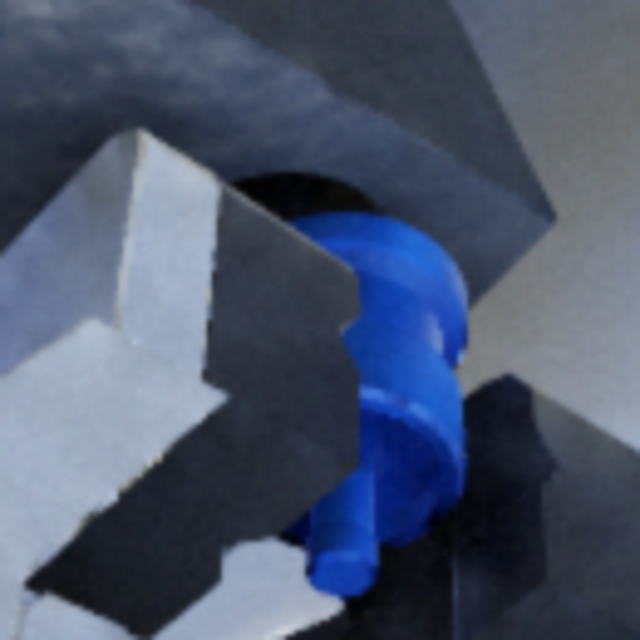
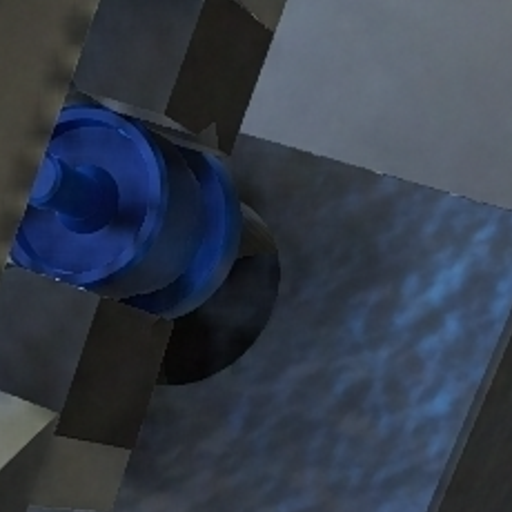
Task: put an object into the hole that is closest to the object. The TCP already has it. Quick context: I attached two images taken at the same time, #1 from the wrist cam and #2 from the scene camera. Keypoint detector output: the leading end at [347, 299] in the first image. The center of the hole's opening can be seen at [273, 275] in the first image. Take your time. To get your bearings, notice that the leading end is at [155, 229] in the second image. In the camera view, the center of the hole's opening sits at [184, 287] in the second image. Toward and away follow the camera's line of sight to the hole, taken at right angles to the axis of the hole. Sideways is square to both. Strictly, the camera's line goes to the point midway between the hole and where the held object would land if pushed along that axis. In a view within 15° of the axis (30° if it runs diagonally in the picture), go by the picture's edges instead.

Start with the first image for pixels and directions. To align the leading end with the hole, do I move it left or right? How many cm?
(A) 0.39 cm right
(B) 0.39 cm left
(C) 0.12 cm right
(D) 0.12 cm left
B

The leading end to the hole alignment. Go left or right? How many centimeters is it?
left, 0.39 cm
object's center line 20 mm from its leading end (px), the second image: [51, 182]
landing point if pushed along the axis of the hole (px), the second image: [172, 244]
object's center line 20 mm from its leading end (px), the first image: [340, 546]
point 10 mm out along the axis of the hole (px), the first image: [307, 384]

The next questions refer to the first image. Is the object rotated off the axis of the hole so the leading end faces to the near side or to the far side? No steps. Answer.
far side
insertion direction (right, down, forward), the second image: [0.45, 0.42, 0.79]

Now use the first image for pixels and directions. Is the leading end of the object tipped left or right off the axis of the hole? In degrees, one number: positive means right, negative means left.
14
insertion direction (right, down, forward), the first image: [-0.24, -0.64, 0.73]
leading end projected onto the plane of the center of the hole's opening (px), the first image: [335, 265]
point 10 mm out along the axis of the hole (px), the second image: [129, 239]
